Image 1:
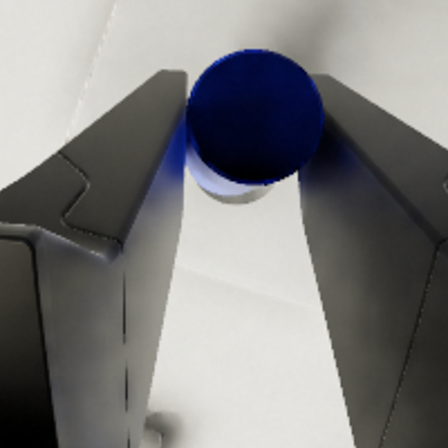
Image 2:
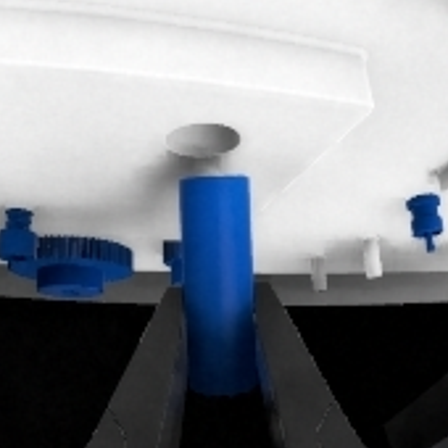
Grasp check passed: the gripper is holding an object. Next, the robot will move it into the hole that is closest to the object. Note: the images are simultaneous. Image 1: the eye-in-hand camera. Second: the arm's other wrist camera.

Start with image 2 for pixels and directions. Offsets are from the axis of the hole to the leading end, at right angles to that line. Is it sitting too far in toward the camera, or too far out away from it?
Too far out away from it
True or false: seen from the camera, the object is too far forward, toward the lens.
False
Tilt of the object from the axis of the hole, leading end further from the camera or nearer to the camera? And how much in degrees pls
Nearer, 21 deg
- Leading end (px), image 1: [229, 150]
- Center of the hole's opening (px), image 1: [237, 162]
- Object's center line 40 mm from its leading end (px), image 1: [249, 124]
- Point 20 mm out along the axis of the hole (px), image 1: [243, 198]
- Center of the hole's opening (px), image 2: [202, 141]
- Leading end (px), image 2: [213, 176]
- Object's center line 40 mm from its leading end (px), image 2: [221, 349]
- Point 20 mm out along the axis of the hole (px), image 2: [206, 227]
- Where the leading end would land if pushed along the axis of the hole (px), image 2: [212, 149]
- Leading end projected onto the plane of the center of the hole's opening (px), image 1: [227, 140]
